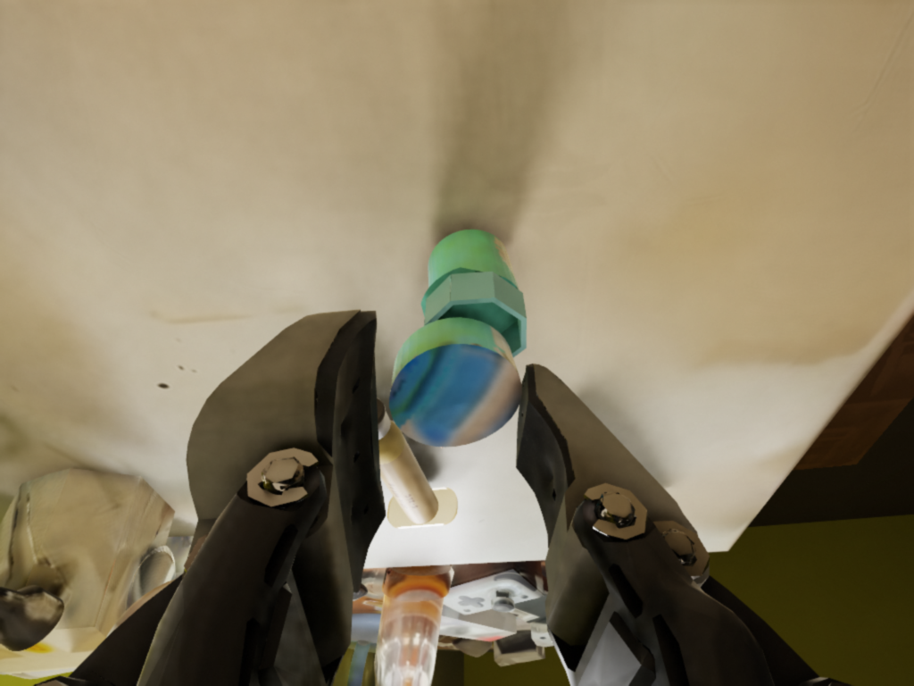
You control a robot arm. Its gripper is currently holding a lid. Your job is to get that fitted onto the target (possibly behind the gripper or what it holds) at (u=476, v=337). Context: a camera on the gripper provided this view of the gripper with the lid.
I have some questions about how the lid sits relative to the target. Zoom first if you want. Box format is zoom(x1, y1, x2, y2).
zoom(310, 280, 580, 550)
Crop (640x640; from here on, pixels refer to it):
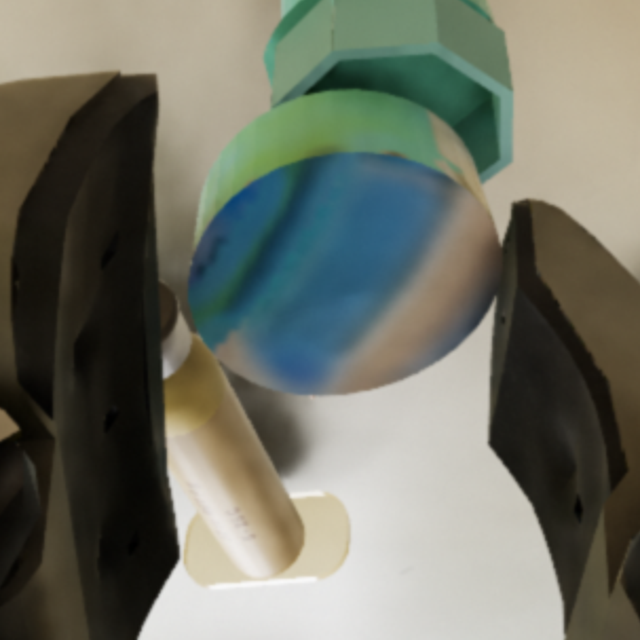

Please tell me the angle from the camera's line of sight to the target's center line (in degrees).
46°

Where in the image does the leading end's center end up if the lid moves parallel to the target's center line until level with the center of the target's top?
(338, 173)

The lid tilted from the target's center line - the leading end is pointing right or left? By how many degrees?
Left, 1°

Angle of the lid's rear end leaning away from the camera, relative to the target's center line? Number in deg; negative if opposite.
-16

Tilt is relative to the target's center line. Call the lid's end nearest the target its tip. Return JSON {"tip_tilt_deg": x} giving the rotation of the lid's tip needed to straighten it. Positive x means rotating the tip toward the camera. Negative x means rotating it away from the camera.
{"tip_tilt_deg": 16}

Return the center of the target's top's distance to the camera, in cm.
11.8 cm

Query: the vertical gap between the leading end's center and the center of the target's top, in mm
6.1 mm

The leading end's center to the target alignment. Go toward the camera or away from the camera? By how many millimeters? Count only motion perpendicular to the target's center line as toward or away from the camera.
Toward, 5.8 mm

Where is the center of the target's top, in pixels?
(394, 138)

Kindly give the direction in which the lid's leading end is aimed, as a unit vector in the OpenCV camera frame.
[-0.01, -0.52, 0.86]

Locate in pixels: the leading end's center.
(337, 214)
